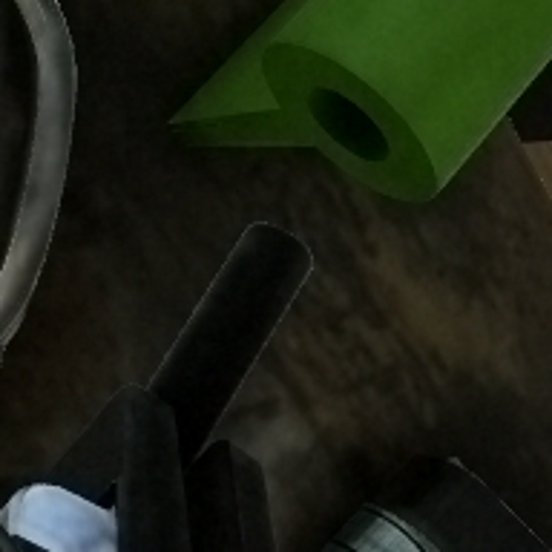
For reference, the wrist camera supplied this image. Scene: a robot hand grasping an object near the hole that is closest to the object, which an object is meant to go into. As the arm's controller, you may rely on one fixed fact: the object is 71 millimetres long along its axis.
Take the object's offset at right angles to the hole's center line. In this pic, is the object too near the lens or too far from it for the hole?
Too near
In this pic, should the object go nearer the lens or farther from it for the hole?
Farther
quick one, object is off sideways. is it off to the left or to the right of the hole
to the right
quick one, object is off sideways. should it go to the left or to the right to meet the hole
to the left
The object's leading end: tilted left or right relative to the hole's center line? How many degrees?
Left, 9.0°
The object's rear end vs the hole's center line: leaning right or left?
Right
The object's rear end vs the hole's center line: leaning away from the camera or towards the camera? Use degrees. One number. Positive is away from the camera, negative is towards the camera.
1.2
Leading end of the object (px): [285, 237]
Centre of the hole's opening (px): [347, 125]
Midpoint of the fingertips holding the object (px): [153, 472]
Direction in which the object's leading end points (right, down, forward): [0.53, -0.85, 0.07]
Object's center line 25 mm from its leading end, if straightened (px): [160, 381]
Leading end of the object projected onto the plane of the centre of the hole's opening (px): [376, 134]
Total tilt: 9.1°
